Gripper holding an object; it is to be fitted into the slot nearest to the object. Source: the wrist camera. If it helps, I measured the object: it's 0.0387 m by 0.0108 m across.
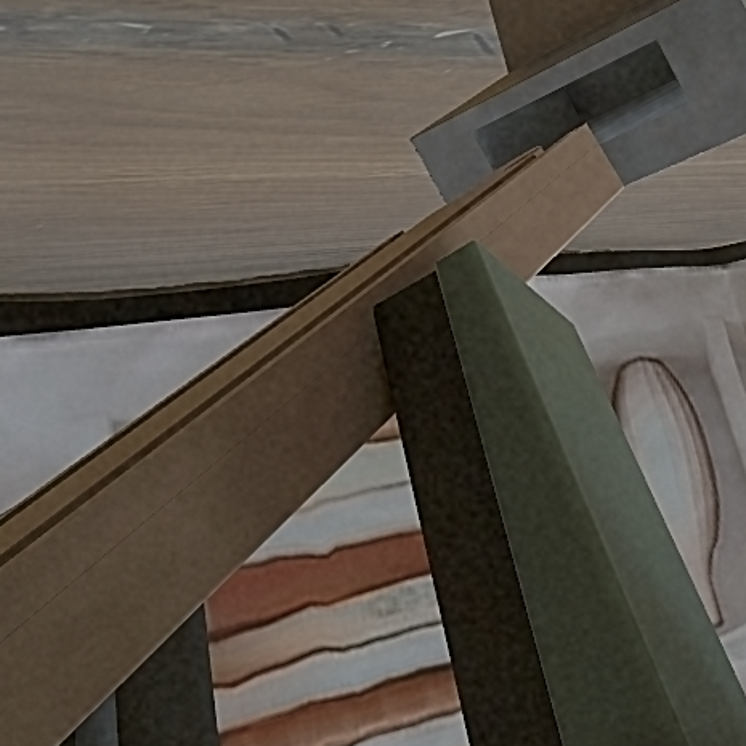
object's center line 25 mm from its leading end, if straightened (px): (469, 242)
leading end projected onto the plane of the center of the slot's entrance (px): (585, 143)
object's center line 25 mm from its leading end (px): (480, 231)
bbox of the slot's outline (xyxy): [471, 39, 689, 188]
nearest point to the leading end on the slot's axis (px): (527, 156)

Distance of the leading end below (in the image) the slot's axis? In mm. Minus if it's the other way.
4

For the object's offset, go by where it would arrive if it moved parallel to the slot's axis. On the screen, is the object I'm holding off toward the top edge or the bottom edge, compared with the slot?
bottom
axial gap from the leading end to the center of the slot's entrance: 20 mm

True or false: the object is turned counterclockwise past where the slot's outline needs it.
True

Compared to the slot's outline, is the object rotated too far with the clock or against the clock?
against
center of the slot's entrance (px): (575, 118)
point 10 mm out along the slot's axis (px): (552, 136)

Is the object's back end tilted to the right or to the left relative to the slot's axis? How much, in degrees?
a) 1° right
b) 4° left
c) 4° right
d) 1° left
c

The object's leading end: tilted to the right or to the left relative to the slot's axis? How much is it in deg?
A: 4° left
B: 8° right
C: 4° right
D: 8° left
A
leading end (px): (538, 183)

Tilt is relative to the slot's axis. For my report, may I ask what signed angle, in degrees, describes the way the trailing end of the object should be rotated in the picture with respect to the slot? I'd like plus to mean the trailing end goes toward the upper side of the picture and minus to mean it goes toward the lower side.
-5°
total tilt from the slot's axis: 6°
